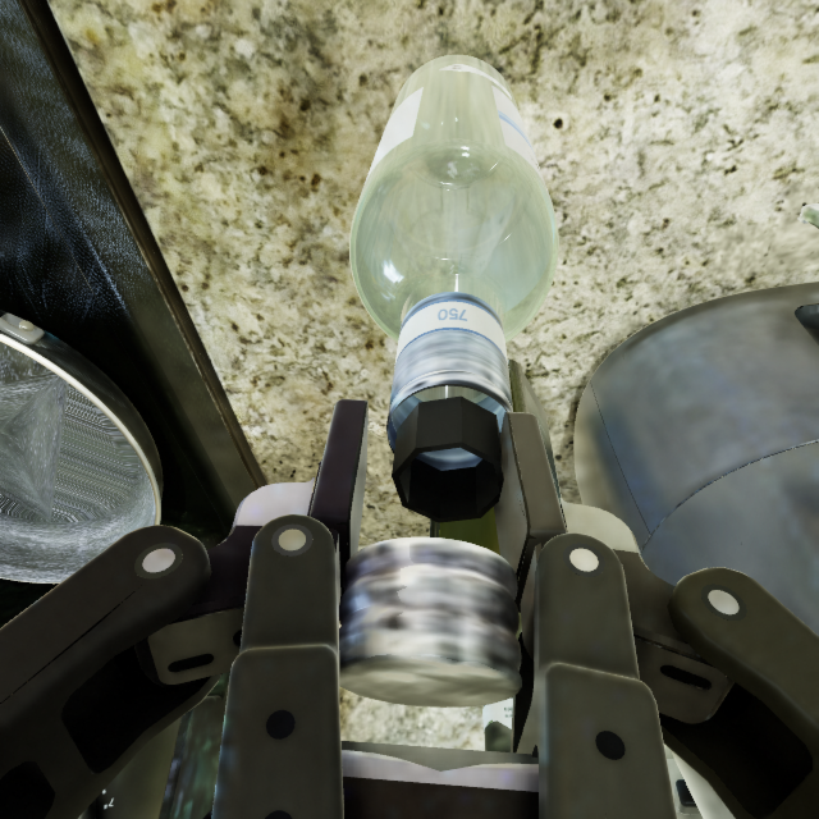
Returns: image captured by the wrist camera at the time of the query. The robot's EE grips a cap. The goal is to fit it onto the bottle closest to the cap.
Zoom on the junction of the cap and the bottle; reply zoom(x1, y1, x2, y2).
zoom(250, 330, 720, 800)
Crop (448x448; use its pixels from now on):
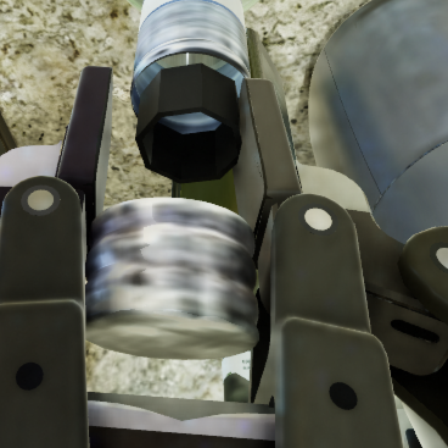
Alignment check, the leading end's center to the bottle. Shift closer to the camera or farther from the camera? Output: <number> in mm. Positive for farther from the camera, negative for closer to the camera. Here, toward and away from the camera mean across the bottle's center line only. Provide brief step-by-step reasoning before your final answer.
Leading end at (171, 232), bottle at (190, 147)
Gap along the axis ≈ 24.5 mm
Pushed straight on, it lands at (175, 136)
Its miss has a component of 10.1 px closer to the camera
Scale that way ≈ 3.27 px/mm
Offset = 10.1 / 3.27 = 3.1 mm
Final answer: 3.1
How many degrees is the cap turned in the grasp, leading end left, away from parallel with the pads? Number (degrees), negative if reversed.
0
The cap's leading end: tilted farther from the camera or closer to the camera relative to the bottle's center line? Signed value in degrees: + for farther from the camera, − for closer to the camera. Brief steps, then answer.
If it were straight, the cap would be seen about 54° from end-on
It's seen about 67° from end-on
Its tail end leans 67 - 54 = 13° farther from the camera, so its leading end points closer to the camera
Final answer: -13
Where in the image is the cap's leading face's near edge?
(171, 195)
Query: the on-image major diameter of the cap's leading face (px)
164 px
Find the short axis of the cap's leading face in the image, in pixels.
66 px
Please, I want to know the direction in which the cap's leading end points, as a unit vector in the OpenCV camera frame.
[0.06, -0.79, 0.62]
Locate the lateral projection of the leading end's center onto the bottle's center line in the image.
(189, 243)
